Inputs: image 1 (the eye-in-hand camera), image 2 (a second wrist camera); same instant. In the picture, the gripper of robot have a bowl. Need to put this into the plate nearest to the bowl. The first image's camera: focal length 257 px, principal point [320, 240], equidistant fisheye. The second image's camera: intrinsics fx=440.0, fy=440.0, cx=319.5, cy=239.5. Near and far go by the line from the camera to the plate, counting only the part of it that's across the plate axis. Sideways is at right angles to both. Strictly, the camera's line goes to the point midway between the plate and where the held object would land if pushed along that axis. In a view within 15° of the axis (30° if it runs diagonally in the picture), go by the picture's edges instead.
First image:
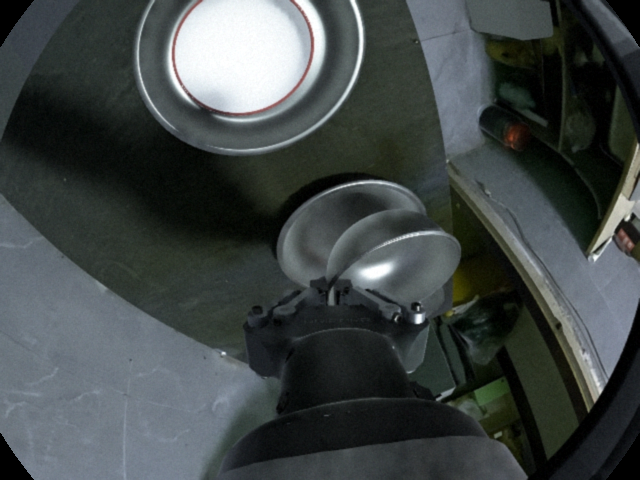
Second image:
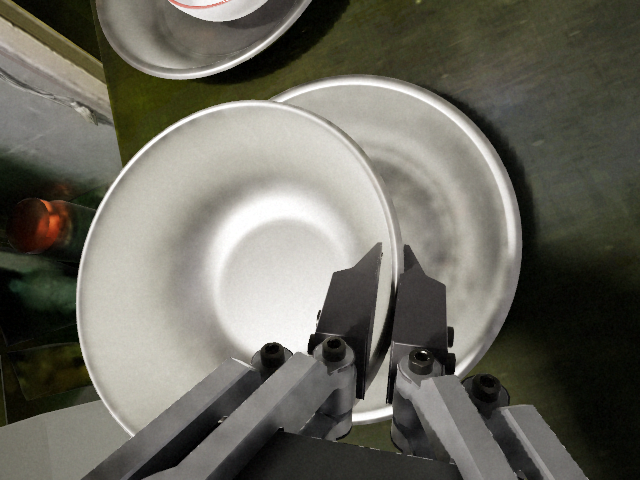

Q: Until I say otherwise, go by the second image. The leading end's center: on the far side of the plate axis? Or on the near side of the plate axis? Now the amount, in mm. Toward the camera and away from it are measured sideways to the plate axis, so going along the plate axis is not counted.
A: far side, 10.1 mm

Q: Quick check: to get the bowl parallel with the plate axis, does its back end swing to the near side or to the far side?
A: near side

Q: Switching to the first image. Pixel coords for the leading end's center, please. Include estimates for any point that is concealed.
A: [377, 240]

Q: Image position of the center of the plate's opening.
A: [356, 249]

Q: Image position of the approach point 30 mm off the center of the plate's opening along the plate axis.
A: [364, 271]

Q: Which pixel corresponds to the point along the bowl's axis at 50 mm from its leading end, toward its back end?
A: [396, 283]

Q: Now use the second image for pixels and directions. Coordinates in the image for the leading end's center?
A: [280, 286]

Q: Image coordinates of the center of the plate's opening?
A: [328, 239]

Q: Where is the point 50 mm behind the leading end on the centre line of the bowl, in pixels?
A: [218, 270]

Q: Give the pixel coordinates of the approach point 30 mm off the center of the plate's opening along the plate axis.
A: [307, 227]

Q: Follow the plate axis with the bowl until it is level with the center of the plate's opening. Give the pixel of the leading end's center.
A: [292, 287]

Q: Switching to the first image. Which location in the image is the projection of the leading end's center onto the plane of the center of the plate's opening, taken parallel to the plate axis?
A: [373, 230]
